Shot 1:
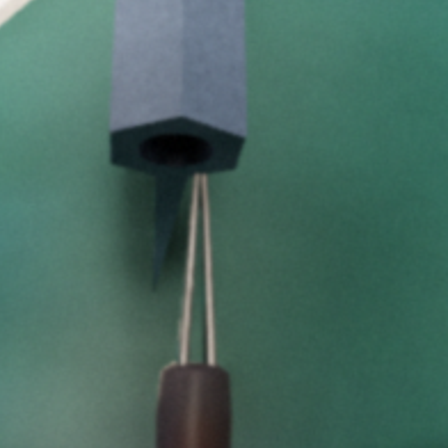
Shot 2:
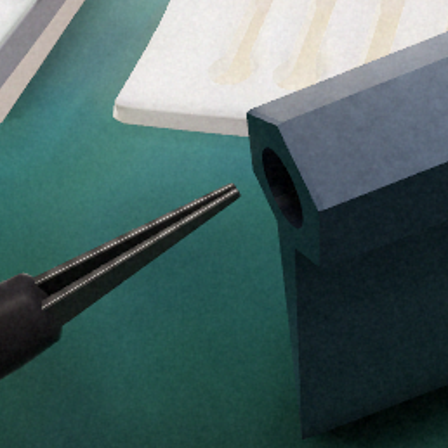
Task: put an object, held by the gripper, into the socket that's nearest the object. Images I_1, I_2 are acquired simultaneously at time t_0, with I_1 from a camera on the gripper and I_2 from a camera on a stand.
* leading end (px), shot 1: [200, 173]
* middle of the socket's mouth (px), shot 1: [175, 150]
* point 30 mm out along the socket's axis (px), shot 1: [171, 389]
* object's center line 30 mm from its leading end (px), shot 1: [193, 432]
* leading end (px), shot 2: [237, 188]
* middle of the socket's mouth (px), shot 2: [281, 188]
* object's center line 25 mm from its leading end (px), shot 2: [24, 315]
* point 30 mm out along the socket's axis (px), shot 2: [15, 292]
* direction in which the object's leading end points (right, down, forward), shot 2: [0.83, -0.52, -0.20]
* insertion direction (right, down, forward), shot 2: [0.93, -0.37, -0.03]
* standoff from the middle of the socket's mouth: 6 mm
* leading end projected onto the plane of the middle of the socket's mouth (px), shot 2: [291, 167]
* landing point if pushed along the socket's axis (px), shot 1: [200, 131]

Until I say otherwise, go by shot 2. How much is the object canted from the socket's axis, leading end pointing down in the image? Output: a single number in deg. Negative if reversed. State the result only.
-9

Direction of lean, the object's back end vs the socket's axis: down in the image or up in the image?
down

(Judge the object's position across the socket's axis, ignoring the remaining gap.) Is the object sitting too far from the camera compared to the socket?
No

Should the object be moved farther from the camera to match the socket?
Yes

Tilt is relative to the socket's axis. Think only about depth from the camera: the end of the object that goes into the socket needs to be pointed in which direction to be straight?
Away from the camera

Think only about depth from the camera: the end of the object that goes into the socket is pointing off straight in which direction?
Toward the camera

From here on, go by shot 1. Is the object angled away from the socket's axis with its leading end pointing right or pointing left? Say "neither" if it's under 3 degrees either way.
neither
